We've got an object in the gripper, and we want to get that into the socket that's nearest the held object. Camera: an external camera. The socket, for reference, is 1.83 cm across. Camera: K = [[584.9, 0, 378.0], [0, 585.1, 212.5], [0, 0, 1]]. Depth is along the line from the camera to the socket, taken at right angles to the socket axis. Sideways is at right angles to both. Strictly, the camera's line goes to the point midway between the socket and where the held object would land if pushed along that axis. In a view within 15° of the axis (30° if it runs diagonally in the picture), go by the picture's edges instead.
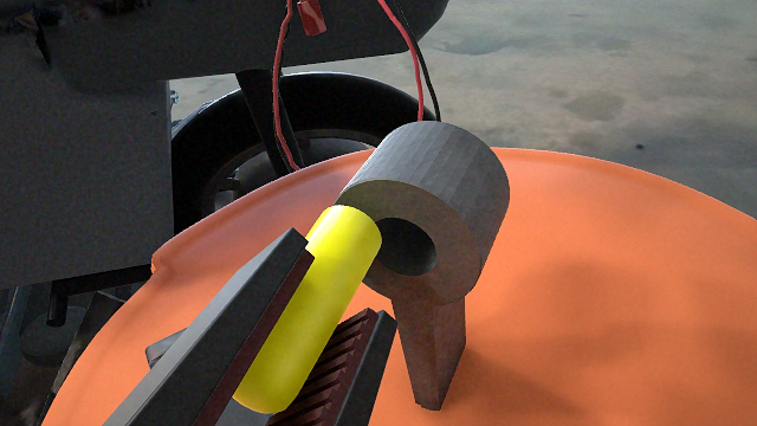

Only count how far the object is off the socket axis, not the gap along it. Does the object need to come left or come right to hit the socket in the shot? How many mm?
Right, 12.7 mm

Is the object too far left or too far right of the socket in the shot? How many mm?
Left, 12.7 mm

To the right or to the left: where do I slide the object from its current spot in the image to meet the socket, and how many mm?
To the right, 12.7 mm

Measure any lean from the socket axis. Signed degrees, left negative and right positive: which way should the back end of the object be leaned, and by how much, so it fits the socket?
-3°

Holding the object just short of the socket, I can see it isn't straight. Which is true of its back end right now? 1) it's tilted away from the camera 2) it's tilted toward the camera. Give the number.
1

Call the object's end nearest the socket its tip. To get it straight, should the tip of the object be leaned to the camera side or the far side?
Lean it 2° to the far side.
